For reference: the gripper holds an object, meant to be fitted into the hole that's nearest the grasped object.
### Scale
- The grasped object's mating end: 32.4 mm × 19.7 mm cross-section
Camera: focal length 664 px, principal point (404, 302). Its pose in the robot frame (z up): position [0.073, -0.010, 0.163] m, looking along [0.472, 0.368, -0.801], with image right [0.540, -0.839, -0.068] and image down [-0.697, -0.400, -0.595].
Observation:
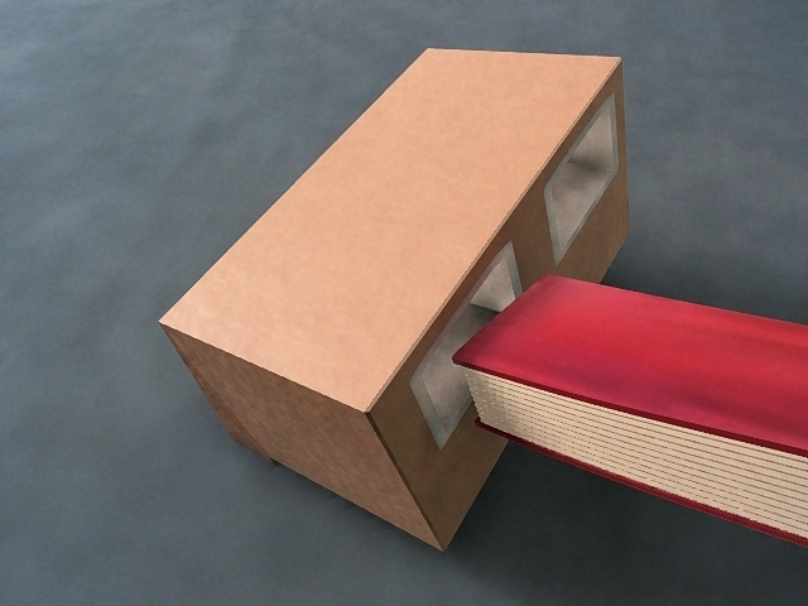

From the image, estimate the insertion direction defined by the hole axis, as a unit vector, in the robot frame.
[0.00, 0.97, -0.24]
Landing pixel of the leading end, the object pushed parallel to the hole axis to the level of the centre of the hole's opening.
(486, 339)
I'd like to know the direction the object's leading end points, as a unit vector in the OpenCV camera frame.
[-0.65, -0.16, 0.74]
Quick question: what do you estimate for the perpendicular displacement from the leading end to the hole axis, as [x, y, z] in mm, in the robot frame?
[-3.9, 0.8, 3.1]
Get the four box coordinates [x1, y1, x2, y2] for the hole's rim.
[420, 252, 519, 433]
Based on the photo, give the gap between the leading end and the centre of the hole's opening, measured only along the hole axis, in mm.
6
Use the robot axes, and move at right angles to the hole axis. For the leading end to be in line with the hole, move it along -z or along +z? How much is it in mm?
3 mm +z
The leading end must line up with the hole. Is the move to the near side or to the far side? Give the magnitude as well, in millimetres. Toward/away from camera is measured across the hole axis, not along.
5 mm to the near side
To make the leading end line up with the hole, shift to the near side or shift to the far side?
near side
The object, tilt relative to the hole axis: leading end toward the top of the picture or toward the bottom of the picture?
down
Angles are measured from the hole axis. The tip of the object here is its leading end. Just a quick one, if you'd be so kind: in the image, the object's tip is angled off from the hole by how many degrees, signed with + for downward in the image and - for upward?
+2°
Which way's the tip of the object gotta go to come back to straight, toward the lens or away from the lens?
Toward
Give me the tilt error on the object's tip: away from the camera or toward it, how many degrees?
Away from the camera, 15°
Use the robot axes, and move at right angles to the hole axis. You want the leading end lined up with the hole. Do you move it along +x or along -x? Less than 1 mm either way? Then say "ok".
-x
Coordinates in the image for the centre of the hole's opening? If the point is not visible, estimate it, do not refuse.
(475, 342)
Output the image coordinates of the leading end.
(512, 347)
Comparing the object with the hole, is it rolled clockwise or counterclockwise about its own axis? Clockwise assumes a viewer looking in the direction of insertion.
clockwise
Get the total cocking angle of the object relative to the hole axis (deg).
15
